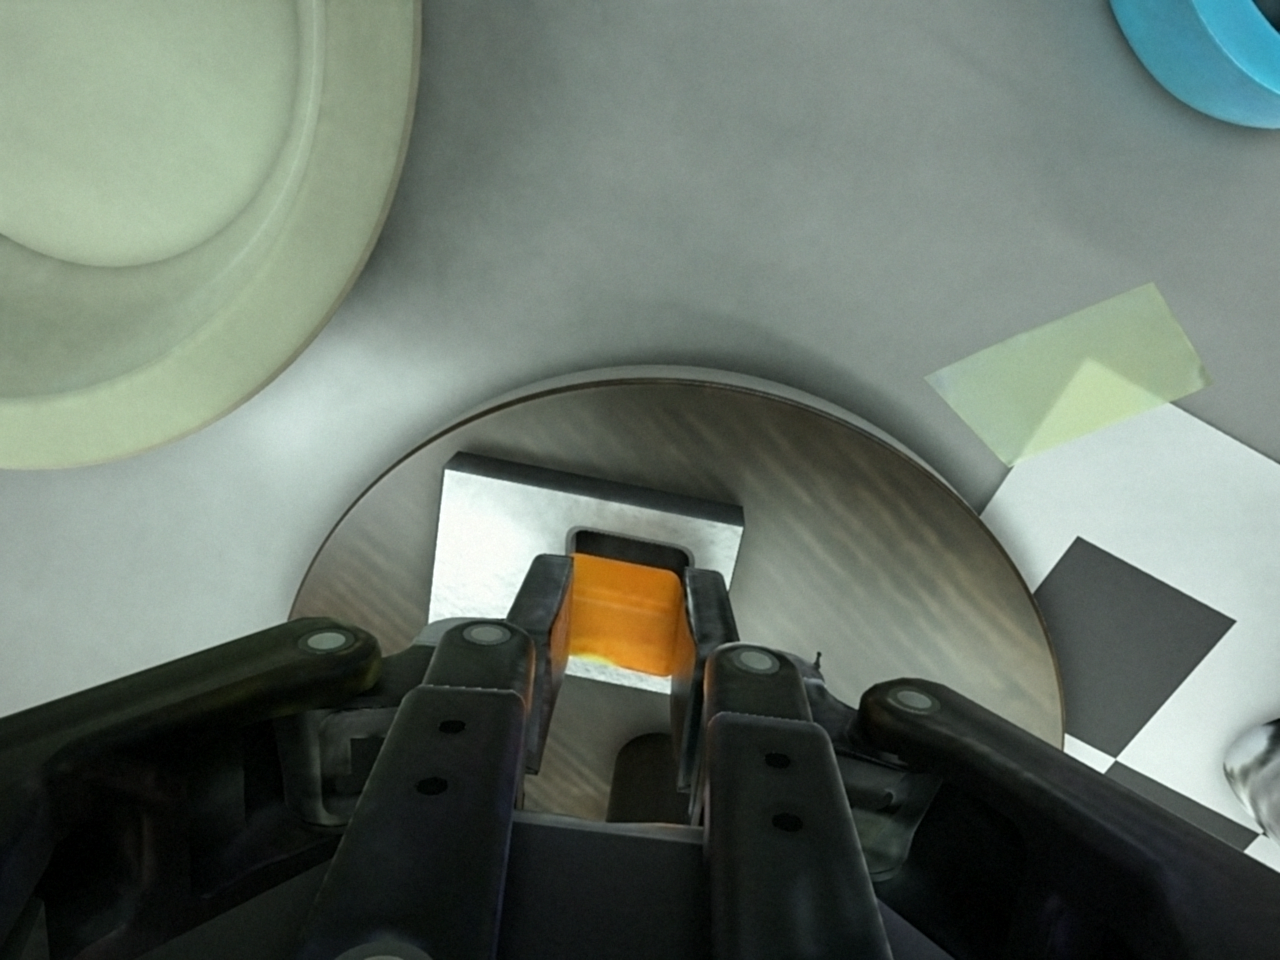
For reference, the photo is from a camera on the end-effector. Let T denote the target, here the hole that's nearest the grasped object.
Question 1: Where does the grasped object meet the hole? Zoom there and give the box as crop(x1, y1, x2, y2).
crop(490, 460, 740, 710)
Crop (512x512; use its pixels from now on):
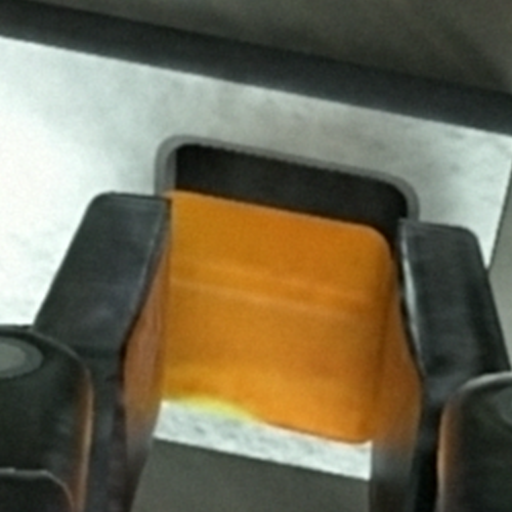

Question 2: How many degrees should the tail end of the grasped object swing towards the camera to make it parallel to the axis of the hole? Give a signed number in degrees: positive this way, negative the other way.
9

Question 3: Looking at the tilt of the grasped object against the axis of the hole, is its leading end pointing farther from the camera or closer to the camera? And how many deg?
9 degrees closer

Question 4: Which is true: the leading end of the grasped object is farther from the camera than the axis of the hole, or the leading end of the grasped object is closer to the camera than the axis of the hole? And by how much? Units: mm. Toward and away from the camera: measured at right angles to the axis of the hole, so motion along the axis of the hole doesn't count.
0.5 mm farther
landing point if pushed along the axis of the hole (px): [277, 253]
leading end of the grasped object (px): [272, 276]

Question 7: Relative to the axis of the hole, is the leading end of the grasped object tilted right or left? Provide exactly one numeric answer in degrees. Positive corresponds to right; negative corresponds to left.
1
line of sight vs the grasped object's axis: 35 degrees
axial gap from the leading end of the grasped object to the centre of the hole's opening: 4.7 mm
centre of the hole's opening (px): [283, 249]
